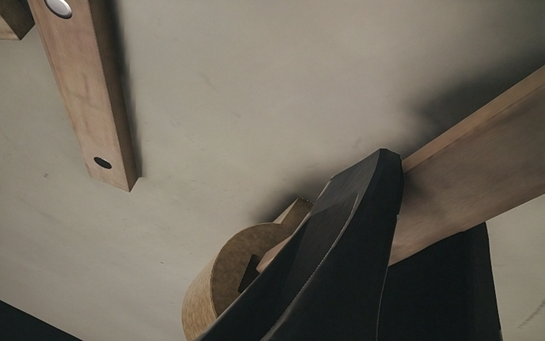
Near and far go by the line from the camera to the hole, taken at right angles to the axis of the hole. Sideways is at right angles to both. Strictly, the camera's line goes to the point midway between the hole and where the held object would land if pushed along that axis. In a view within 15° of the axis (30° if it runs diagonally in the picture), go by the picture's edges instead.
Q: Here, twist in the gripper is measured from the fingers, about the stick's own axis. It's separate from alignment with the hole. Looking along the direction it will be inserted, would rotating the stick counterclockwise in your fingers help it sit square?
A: Yes

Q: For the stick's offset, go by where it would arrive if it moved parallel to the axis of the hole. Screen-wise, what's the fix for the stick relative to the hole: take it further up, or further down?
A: Take it further down on the screen.

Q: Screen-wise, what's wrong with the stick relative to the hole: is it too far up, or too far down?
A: It's too far up on the screen.

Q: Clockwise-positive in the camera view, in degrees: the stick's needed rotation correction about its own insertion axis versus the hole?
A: -13.3°

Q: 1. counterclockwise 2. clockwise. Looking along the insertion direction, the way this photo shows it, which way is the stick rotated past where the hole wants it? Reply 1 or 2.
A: 2

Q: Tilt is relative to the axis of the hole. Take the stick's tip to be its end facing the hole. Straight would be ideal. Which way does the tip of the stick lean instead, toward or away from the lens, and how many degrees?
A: Toward the lens, 12.2°

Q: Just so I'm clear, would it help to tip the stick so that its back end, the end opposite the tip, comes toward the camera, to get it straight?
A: Yes

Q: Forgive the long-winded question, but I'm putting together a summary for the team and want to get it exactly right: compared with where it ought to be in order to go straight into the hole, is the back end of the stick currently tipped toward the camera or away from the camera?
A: Away
